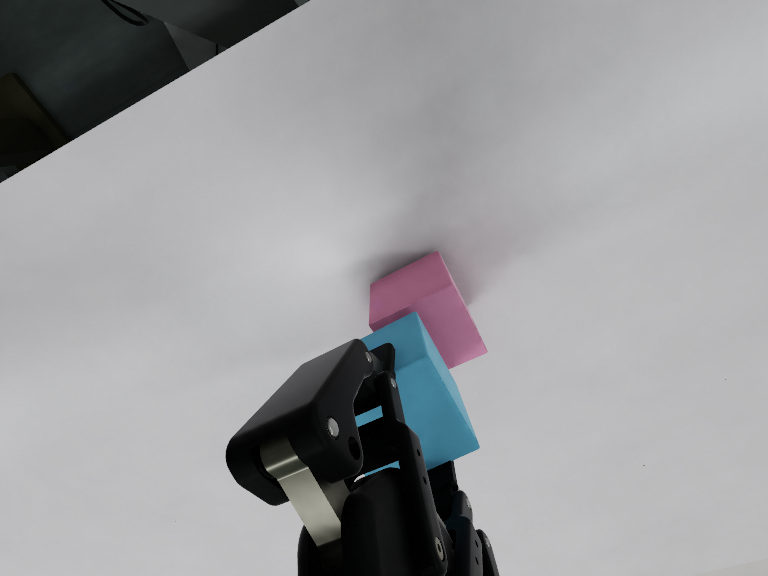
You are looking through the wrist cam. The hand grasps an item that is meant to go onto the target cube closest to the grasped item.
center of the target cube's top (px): (429, 339)
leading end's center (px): (396, 368)
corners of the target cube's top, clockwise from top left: (367, 325), (453, 283), (489, 353), (409, 387)
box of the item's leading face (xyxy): [333, 309, 456, 420]
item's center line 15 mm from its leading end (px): (397, 380)
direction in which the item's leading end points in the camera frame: [-0.01, -0.28, 0.96]
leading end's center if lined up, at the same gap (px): (432, 349)
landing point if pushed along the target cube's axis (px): (395, 358)
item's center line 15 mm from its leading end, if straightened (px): (397, 383)
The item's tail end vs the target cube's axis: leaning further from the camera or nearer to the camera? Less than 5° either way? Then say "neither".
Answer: nearer
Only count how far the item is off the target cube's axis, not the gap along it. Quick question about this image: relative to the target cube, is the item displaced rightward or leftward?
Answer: It's displaced leftward.
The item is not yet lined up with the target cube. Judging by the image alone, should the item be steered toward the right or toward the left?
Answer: Toward the right
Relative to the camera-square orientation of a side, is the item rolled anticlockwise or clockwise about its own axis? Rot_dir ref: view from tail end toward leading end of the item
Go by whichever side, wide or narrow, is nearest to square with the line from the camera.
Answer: anticlockwise
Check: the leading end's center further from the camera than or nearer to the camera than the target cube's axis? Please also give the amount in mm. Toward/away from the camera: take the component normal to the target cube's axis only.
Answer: further, 11.4 mm
